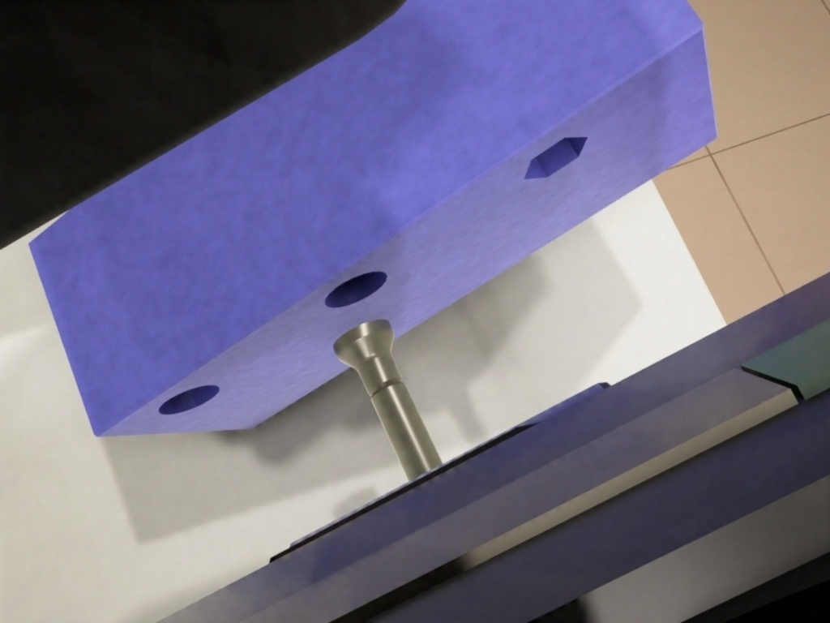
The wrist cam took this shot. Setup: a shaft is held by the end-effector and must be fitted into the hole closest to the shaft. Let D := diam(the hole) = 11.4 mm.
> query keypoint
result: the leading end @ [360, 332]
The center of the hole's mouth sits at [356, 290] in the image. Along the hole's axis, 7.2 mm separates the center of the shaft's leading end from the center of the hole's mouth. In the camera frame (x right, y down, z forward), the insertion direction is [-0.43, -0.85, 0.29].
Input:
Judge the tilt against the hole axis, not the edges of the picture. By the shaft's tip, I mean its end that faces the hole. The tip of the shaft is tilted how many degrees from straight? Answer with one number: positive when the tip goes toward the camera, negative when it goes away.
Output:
-1.5°
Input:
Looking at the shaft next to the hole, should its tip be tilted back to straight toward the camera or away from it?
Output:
Its tip should be tilted back toward the camera.
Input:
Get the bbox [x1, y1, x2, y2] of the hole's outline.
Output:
[324, 271, 386, 307]
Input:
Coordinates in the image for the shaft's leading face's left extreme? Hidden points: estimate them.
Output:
[332, 346]
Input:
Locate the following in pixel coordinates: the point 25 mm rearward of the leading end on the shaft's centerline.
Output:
[425, 472]
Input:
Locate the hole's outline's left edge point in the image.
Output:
[325, 304]
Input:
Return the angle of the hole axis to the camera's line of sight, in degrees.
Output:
69.8°
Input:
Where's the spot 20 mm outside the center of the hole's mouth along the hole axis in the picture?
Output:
[407, 395]
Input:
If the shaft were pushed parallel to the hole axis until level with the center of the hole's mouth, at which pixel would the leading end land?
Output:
[342, 295]
